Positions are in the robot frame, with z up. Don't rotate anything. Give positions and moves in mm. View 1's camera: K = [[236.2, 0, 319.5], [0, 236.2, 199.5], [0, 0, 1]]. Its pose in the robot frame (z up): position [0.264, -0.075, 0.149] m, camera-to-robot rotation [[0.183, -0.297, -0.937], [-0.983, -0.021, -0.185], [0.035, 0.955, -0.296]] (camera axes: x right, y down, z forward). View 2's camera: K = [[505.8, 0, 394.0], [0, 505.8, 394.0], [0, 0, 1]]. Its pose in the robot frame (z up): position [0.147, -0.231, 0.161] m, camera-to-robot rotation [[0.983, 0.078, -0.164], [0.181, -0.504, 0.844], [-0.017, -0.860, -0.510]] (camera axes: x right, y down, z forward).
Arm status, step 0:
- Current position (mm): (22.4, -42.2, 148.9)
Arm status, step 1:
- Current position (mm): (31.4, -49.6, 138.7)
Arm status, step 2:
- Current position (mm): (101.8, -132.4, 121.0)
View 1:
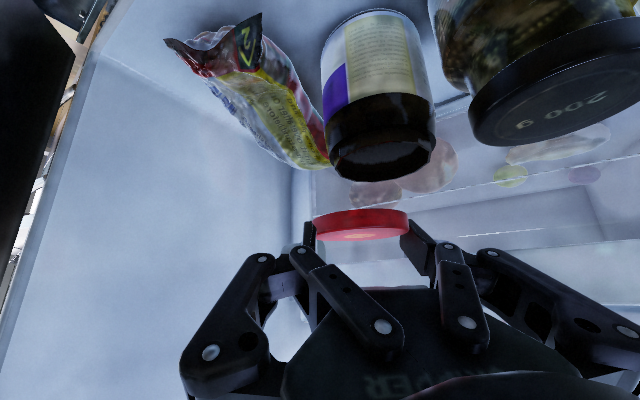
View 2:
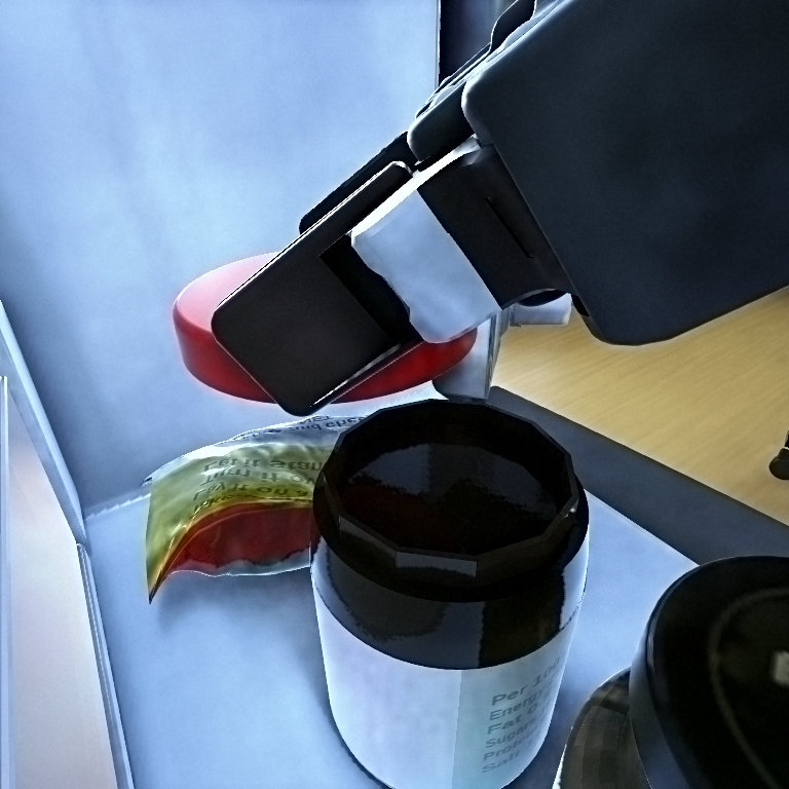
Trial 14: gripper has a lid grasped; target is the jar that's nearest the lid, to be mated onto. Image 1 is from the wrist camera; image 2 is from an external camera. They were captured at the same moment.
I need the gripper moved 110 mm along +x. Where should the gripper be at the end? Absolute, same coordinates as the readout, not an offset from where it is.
(211.8, -132.4, 121.0)
